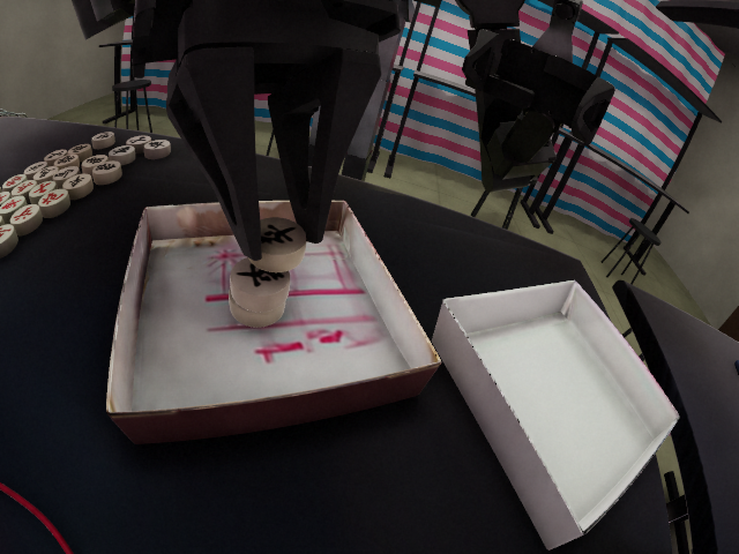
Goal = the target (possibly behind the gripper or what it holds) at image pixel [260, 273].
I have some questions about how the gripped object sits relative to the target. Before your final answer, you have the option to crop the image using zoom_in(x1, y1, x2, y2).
zoom_in(160, 190, 300, 330)
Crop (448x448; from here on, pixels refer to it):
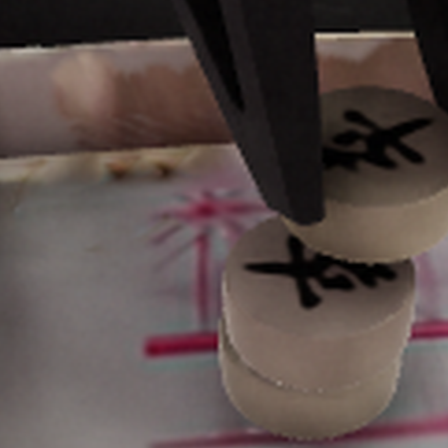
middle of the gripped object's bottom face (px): (368, 199)
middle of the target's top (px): (320, 267)
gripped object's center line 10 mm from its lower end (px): (373, 144)
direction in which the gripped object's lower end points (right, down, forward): [-0.25, 0.69, 0.68]
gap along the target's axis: 0.33 cm
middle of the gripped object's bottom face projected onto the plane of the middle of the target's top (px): (367, 217)

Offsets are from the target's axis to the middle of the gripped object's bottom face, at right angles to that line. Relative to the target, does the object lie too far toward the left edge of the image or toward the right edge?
It lies too far toward the right edge.

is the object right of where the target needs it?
yes

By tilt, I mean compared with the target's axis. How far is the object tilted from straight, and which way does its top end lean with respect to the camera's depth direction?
4.1 degrees, top end toward the camera

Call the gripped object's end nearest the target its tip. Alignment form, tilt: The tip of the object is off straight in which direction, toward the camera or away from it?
The tip is off straight by 4.1° away from the camera.

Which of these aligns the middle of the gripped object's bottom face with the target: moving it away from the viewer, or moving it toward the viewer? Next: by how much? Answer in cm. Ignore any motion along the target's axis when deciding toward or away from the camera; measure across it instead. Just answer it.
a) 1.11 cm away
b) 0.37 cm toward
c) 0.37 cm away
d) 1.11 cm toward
d

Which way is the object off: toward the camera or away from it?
Away from the camera, 11.1 mm.

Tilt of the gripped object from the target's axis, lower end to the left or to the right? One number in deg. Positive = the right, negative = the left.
0.1
